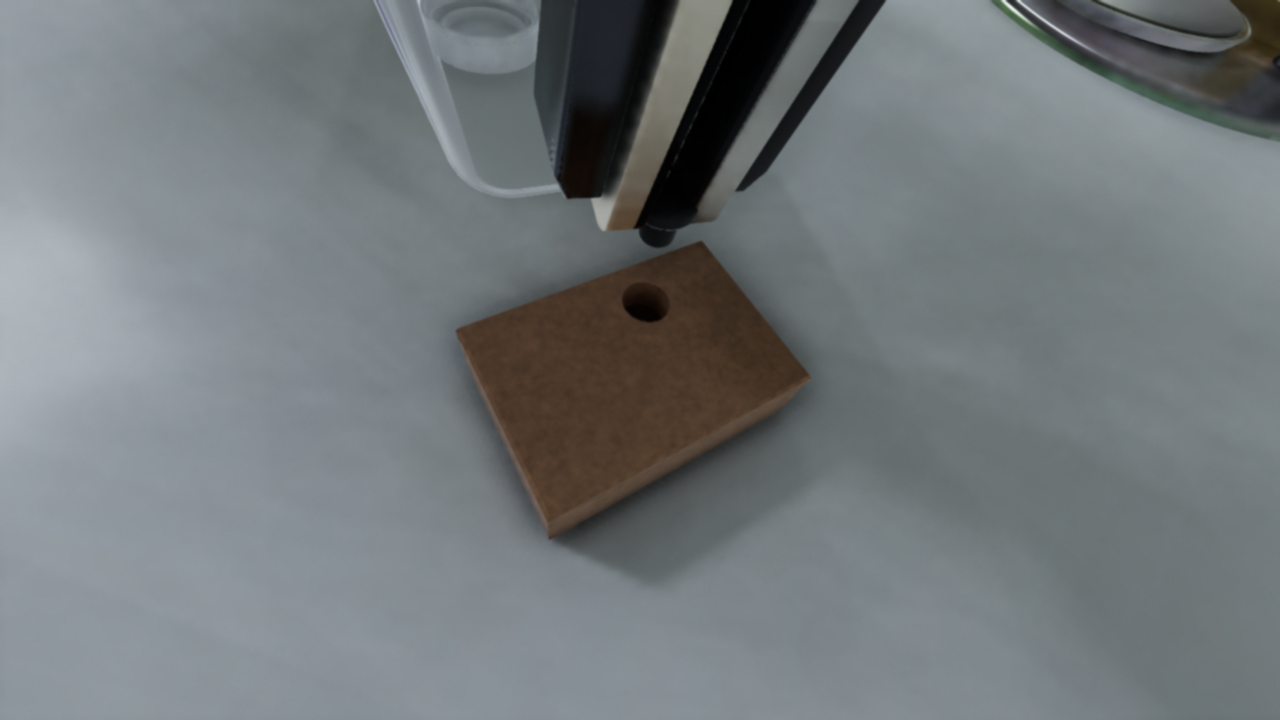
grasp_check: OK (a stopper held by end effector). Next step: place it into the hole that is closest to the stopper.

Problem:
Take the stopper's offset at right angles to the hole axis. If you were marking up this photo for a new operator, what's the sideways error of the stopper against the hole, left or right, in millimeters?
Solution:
Left, 1.2 mm

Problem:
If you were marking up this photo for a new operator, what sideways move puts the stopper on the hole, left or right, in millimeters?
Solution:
Right, 1.2 mm

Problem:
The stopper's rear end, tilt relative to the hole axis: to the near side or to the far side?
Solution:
near side

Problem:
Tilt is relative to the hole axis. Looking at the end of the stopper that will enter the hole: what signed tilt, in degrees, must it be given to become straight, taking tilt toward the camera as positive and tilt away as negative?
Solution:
7°

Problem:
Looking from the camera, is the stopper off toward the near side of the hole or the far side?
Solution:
Far side

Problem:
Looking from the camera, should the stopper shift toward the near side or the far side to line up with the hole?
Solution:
Near side
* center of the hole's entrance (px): (646, 301)
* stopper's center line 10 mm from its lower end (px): (667, 193)
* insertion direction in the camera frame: [-0.14, 0.49, 0.86]
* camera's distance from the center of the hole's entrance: 8.7 cm
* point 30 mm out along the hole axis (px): (682, 161)
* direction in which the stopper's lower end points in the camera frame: [-0.13, 0.38, 0.92]
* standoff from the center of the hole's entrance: 11.8 mm
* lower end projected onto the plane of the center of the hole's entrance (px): (645, 280)
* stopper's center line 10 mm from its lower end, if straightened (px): (667, 186)
